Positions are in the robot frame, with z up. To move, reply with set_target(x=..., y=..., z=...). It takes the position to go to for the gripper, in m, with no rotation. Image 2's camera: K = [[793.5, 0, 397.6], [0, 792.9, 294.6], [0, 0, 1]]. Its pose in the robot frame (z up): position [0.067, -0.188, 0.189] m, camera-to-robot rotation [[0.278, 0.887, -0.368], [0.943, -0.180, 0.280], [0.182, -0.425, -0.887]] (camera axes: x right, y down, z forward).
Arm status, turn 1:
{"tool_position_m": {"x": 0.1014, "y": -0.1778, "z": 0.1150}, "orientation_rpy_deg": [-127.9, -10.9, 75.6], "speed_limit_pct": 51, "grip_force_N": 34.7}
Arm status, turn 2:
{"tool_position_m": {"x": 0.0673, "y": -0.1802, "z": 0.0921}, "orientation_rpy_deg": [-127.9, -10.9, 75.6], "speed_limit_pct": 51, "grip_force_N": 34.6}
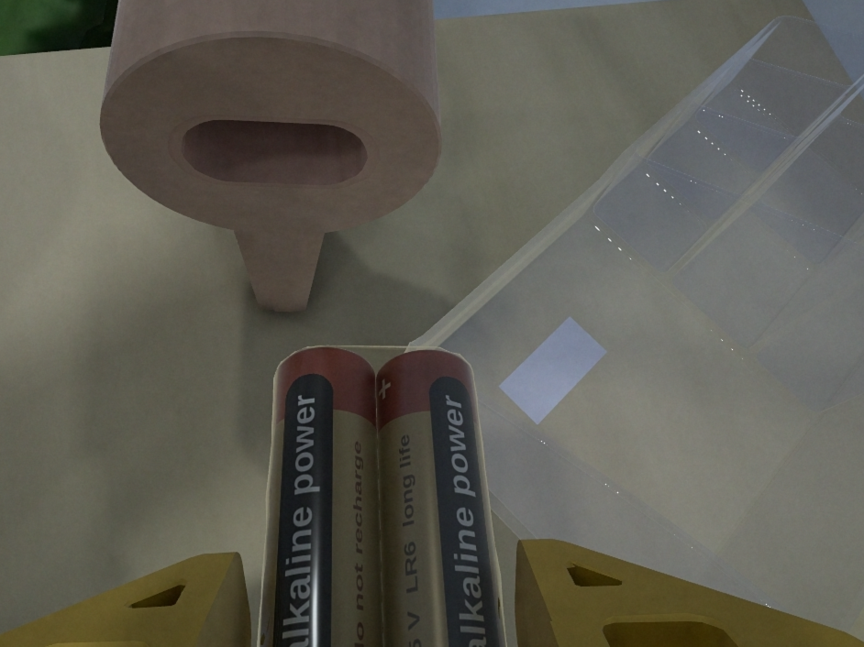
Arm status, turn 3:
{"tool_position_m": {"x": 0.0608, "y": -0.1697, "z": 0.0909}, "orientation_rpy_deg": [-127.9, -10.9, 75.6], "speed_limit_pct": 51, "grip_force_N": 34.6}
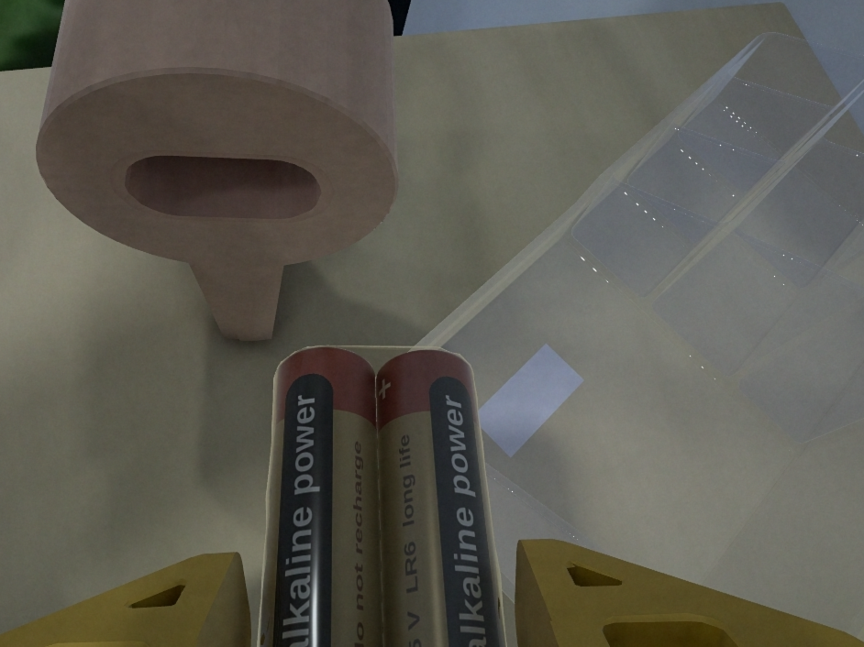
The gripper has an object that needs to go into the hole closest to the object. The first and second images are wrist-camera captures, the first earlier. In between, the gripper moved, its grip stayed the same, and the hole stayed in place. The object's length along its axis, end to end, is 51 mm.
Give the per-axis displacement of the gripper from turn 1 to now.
{"x": -0.0406, "y": 0.0081, "z": -0.0241}
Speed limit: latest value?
51%
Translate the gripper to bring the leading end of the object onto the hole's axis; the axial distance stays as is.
set_target(x=0.0547, y=-0.1927, z=0.0784)
